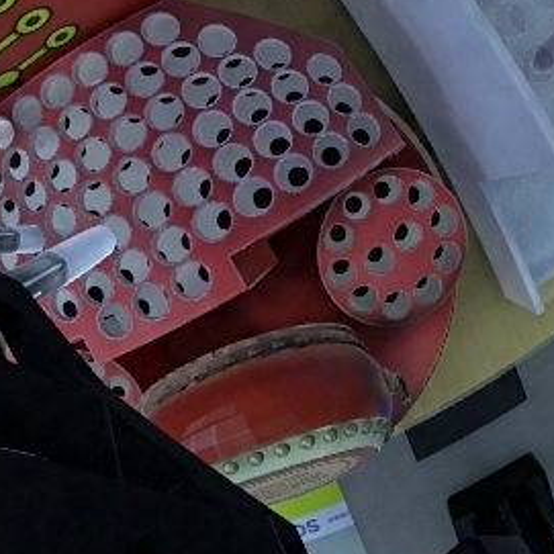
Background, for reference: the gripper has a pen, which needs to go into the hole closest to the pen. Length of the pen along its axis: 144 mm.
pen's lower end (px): (112, 233)
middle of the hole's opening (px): (113, 232)
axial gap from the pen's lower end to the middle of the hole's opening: 9.1 mm
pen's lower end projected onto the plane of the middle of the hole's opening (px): (121, 232)
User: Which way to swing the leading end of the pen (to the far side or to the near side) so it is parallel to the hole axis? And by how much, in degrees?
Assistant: 3 degrees to the near side
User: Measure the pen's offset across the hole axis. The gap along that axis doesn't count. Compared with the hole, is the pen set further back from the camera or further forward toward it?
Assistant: Further forward
